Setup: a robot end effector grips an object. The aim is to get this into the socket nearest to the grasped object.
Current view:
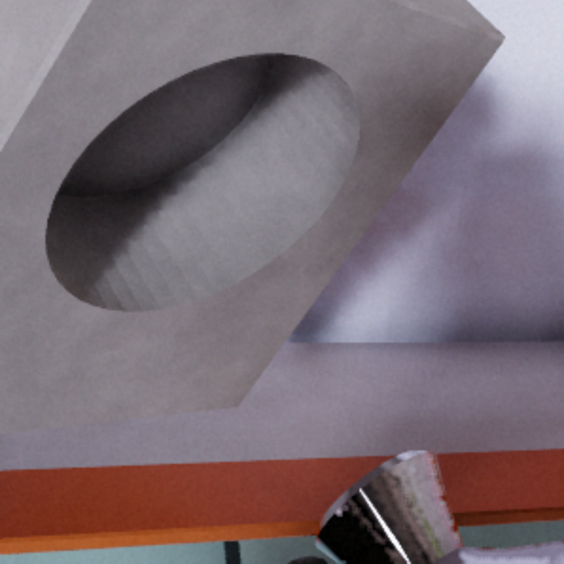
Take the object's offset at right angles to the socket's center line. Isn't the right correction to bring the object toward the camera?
Yes

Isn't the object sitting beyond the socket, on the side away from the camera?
Yes

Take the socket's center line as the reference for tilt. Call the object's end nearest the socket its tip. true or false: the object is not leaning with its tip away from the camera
true

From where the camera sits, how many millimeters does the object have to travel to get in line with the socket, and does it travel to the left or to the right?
3.8 mm, to the right

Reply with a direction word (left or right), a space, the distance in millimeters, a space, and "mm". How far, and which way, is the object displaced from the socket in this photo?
left 3.8 mm
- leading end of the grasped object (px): (371,491)
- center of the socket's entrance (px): (216,189)
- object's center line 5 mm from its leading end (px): (402,538)
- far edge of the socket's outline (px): (265,265)
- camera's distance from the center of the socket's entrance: 11.5 cm
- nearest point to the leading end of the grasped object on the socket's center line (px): (397,450)
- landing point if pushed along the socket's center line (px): (199,228)
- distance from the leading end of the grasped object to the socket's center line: 5.7 mm
